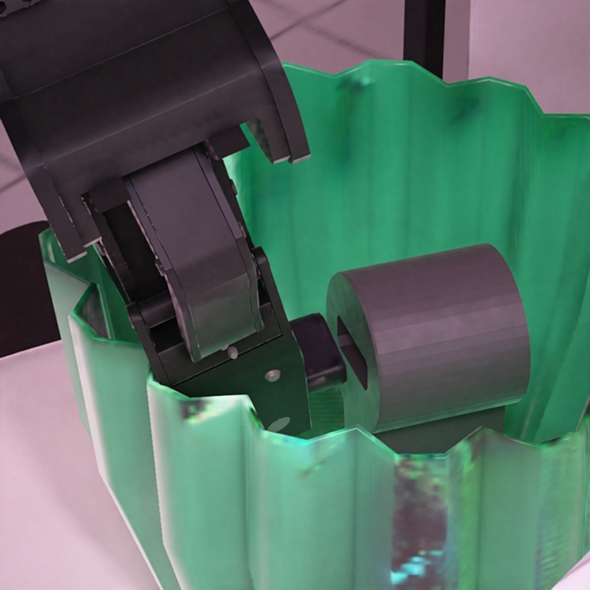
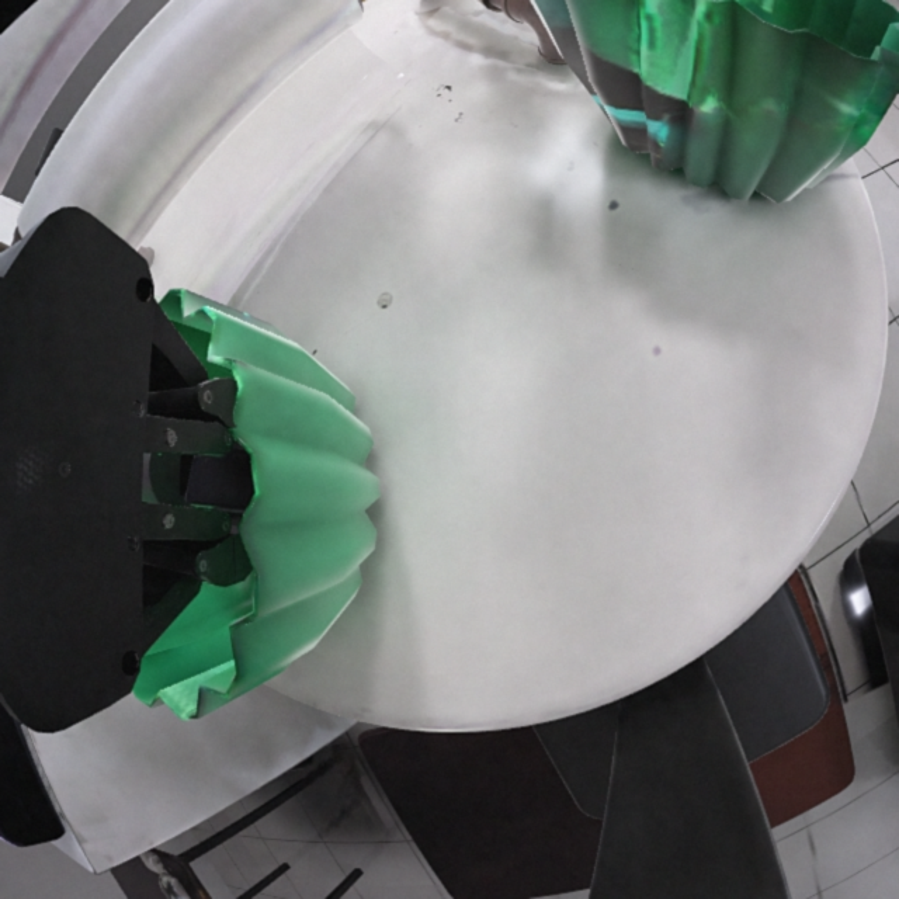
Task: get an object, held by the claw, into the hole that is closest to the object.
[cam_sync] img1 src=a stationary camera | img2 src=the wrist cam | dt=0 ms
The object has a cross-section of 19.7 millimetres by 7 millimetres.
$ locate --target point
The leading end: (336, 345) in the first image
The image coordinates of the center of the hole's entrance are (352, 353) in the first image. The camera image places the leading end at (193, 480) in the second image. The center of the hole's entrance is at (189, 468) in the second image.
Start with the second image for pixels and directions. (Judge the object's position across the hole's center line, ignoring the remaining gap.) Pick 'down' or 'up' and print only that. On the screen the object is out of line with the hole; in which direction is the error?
down
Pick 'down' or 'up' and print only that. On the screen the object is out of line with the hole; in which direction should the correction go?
up
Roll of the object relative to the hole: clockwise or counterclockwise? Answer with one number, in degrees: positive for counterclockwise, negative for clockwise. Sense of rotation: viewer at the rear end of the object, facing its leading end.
-13
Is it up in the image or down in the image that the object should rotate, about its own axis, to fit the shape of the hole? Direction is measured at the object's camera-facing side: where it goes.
down
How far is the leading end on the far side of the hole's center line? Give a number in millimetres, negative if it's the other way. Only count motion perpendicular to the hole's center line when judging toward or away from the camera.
0.5
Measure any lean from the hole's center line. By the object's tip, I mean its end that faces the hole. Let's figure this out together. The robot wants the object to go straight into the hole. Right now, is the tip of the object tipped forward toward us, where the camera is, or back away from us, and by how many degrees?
Forward toward us, 8 degrees.
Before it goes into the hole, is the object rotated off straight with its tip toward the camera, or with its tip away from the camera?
It's rotated with its tip toward the camera.
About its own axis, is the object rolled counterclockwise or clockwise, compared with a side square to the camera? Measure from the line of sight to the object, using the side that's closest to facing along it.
clockwise
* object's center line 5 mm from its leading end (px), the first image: (316, 352)
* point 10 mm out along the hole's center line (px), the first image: (312, 361)
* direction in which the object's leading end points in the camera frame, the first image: [0.94, -0.30, 0.17]
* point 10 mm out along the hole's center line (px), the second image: (203, 469)
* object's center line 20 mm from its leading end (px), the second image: (229, 482)
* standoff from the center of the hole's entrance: 2.5 mm
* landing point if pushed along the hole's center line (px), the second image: (189, 480)
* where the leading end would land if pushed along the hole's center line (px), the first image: (345, 343)
